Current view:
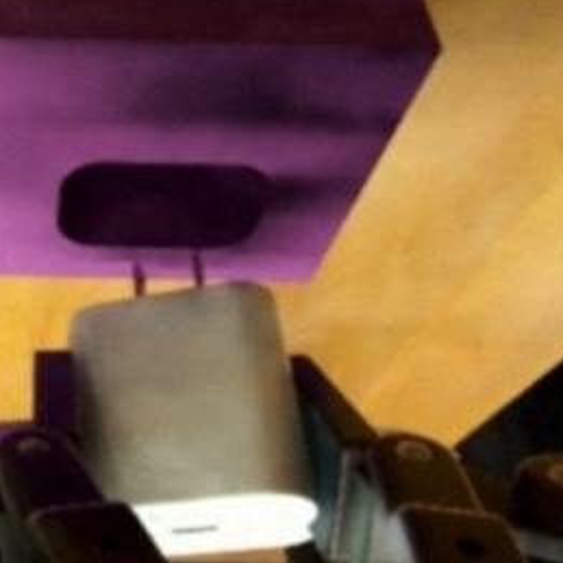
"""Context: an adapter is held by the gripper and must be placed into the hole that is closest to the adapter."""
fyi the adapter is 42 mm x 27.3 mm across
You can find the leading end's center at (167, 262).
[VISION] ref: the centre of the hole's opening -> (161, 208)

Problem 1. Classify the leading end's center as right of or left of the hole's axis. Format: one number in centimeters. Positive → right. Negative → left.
0.03
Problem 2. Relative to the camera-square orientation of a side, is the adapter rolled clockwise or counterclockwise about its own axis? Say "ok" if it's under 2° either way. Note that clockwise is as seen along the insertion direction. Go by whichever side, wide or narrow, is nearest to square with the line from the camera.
counterclockwise
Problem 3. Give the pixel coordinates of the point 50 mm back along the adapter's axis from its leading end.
(190, 488)
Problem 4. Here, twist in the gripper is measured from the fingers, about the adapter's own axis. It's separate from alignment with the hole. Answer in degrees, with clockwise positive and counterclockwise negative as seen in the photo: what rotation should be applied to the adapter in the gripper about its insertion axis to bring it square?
+20°
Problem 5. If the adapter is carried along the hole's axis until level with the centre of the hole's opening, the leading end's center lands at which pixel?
(163, 216)
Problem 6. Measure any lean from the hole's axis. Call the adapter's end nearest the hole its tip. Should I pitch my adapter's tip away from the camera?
No.
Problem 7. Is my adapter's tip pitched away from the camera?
Yes.
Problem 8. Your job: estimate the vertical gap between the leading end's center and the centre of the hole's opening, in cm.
1.22 cm
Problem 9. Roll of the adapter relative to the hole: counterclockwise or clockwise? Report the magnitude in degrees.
counterclockwise, 20°
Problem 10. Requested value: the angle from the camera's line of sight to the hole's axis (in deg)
53°
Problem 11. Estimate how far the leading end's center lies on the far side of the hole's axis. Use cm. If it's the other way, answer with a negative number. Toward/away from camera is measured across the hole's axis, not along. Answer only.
0.32
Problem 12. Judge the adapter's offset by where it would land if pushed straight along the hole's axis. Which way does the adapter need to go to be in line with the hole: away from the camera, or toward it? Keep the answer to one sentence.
It needs to go toward the camera.
